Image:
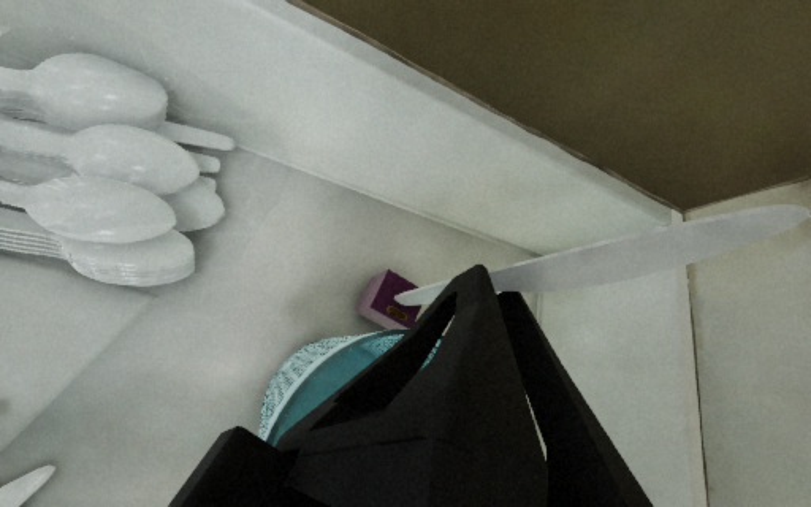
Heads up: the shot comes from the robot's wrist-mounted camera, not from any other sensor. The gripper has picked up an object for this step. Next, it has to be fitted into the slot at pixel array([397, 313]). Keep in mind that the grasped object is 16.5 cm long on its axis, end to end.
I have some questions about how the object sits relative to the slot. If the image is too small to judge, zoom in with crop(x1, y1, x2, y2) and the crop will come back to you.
crop(300, 230, 460, 390)
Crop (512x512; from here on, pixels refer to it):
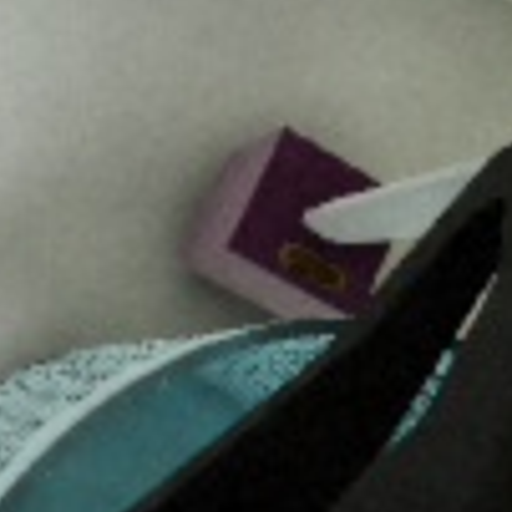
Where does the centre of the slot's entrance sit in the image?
(312, 267)
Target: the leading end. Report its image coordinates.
(319, 228)
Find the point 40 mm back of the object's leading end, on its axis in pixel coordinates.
(420, 209)
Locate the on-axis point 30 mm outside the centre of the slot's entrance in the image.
(384, 257)
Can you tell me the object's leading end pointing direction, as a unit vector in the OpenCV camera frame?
[-0.40, 0.20, 0.89]
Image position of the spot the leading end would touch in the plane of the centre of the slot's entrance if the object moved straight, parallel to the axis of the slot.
(318, 228)
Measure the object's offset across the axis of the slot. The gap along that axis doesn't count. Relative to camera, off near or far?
Far
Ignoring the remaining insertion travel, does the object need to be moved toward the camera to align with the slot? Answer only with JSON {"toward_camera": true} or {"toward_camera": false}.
{"toward_camera": true}
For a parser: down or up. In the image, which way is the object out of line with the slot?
up
